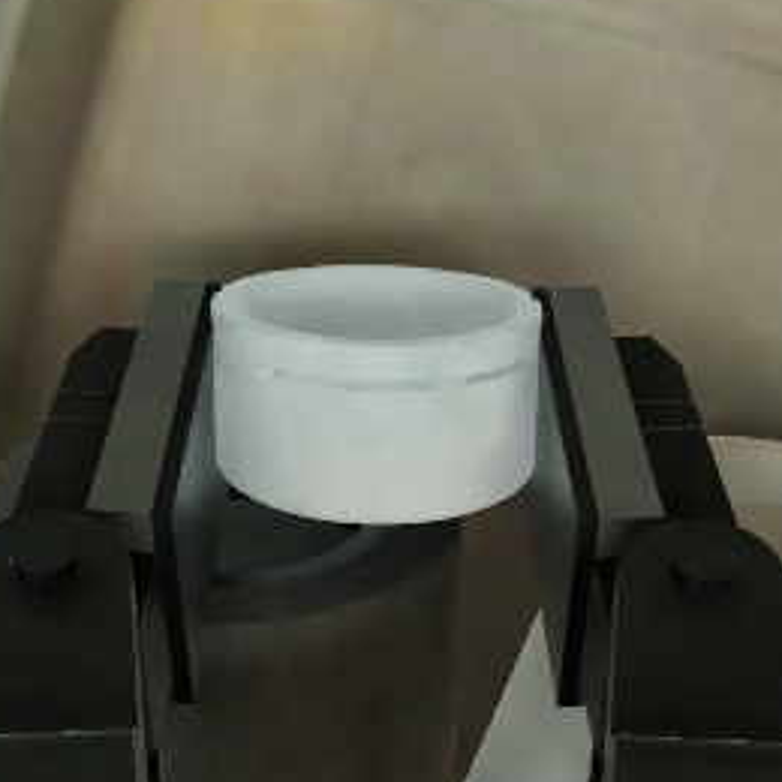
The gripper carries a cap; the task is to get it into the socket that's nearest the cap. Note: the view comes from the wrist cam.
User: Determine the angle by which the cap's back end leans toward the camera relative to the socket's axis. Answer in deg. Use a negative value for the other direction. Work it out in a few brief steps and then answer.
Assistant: If it were straight, the cap would be seen about 62° from end-on
It's seen about 69° from end-on
Its back end leans 69 - 62 = 7° away from the camera, so its leading end points toward the camera
So: -7

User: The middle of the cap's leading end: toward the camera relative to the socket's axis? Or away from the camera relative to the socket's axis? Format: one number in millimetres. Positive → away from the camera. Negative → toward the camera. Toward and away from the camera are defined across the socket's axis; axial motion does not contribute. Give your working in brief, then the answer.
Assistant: Leading end at [375, 466], socket at [222, 491]
Gap along the axis ≈ 7.4 mm
Pushed straight in, it lands at [374, 532]
Its miss has a component of 40.8 px toward the camera
Scale that way ≈ 4.94 px/mm
Offset = 40.8 / 4.94 = 8.3 mm
So: -8.3

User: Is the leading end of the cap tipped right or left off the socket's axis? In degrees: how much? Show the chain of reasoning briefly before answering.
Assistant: Leading end at [375, 466]
10 mm back along its center line: [376, 368]
If it were straight, that would be at [376, 373]
The difference has a component of 0.9 px right
At about 10.71 px/mm, that's 0.9 / 10.71 = 0.1 mm
Its back end leans asin(0.1 / 10) = 1° that way, so its leading end points left
So: 1 deg left
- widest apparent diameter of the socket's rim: 307 px
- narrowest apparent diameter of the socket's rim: 148 px
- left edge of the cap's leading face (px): [215, 465]
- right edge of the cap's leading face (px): [532, 463]
